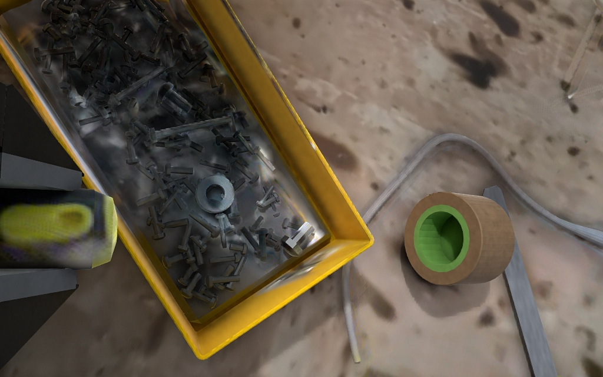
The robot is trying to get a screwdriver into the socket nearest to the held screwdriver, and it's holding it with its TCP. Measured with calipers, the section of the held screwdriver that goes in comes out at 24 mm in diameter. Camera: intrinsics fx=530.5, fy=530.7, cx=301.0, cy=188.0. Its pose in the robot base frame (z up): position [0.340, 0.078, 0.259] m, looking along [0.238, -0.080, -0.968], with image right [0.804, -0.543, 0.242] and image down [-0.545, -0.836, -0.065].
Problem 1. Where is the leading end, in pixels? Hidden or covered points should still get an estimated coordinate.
(116, 229)
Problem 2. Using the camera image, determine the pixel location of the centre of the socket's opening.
(440, 238)
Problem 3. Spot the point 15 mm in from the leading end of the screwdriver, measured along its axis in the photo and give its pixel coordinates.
(62, 229)
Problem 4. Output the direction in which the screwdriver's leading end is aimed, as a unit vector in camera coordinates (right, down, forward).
[0.93, 0.04, 0.37]
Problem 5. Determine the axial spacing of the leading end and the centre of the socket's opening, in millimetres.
156.1
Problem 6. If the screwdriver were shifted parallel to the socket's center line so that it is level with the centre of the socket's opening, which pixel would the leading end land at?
(434, 238)
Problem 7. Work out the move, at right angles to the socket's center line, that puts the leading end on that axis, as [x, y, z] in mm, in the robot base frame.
[1.3, -0.7, 3.0]
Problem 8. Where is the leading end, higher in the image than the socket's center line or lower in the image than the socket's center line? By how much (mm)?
0.2 mm lower
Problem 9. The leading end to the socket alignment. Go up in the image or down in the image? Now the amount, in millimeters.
0.2 mm up
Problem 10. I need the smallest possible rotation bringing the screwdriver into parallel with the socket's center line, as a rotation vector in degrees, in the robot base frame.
[10, 15, -1]
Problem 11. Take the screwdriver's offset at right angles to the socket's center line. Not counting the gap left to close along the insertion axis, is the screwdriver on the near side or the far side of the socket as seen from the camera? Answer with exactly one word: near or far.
far
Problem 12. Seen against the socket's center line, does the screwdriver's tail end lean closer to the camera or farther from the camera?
Farther
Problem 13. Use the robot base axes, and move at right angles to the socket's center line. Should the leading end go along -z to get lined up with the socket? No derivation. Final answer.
No
